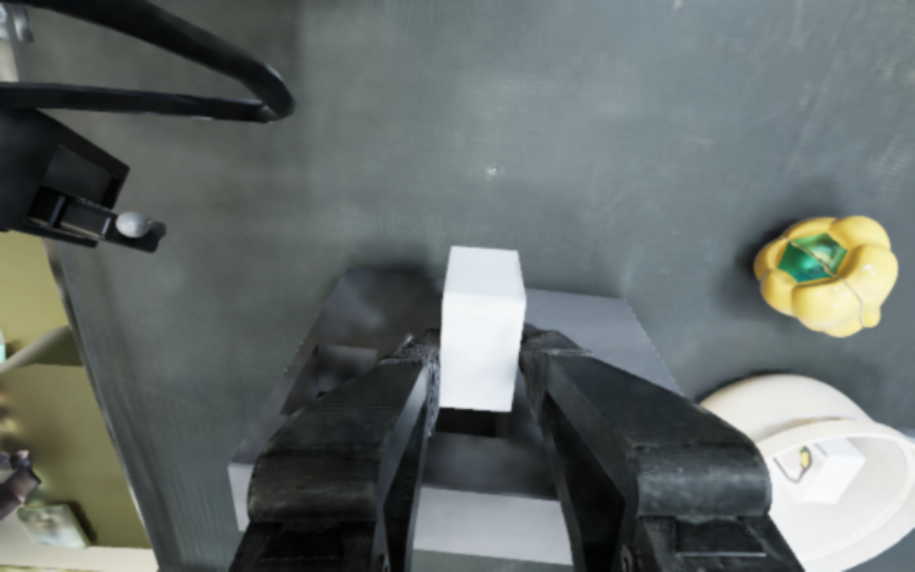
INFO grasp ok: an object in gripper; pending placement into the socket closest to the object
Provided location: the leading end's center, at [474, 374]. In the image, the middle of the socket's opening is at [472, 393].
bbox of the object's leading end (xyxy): [437, 341, 510, 415]
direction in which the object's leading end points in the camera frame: [-0.06, 0.89, 0.45]
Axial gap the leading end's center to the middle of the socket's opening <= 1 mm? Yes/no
no
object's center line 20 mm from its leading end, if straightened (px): [482, 323]
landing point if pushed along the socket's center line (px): [471, 393]
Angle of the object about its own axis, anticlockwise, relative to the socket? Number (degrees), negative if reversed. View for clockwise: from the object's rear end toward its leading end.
-1
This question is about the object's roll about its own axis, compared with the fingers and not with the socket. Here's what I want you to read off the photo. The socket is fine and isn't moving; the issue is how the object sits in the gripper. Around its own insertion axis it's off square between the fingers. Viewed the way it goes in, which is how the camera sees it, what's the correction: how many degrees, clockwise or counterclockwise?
3 degrees counterclockwise
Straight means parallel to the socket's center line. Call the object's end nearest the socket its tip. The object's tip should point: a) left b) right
a
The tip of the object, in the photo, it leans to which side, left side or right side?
right
